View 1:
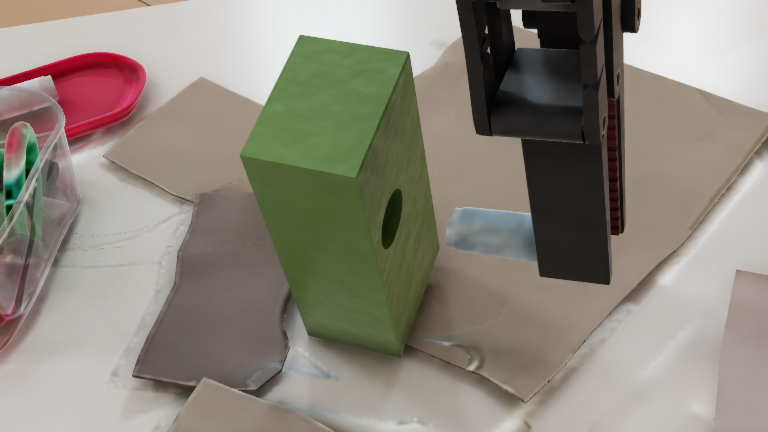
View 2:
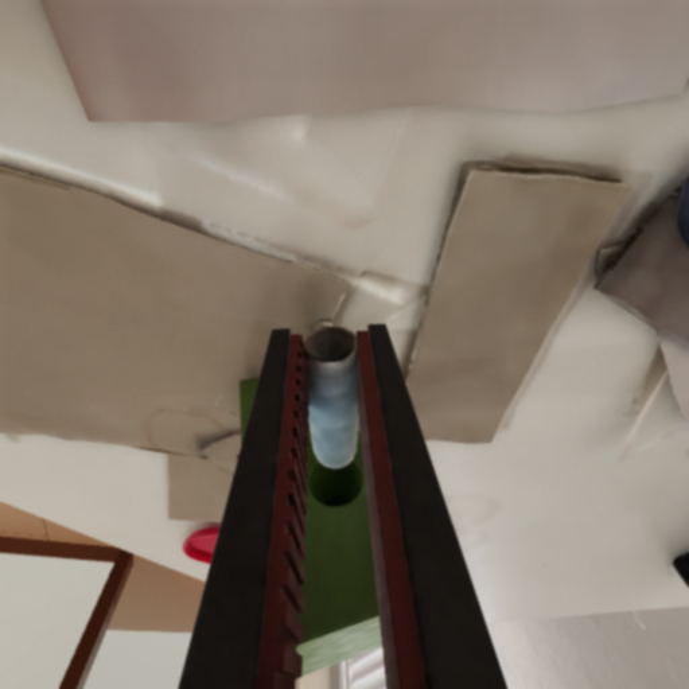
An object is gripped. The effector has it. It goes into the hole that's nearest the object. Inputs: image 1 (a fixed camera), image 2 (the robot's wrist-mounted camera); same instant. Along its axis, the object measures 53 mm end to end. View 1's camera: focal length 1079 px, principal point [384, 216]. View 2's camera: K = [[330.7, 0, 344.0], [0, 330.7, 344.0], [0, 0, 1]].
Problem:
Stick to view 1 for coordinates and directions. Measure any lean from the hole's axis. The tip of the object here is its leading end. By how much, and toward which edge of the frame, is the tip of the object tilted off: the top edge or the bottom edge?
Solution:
4° toward the bottom edge
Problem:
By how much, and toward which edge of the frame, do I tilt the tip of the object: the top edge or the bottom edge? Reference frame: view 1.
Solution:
4° toward the top edge
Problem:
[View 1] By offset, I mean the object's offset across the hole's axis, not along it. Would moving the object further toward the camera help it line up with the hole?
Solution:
No
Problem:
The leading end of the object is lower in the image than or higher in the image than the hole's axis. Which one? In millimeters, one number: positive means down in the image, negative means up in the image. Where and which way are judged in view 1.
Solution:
-1.0
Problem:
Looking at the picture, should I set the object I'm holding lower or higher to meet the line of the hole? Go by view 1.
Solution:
lower
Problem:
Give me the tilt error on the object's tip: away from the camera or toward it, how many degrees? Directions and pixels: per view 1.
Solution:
Away from the camera, 5°
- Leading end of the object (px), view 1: [451, 227]
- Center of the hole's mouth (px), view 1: [392, 218]
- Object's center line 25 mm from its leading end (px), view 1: [522, 236]
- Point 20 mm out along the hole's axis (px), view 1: [447, 230]
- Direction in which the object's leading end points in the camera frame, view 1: [-0.93, -0.11, 0.36]
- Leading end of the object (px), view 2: [335, 451]
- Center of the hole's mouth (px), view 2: [336, 480]
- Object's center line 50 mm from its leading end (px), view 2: [331, 352]
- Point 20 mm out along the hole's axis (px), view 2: [334, 450]
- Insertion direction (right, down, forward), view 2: [0.01, 0.80, 0.59]
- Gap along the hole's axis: 21.6 mm
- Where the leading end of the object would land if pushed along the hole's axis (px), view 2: [336, 484]
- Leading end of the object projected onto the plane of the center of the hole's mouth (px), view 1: [391, 215]
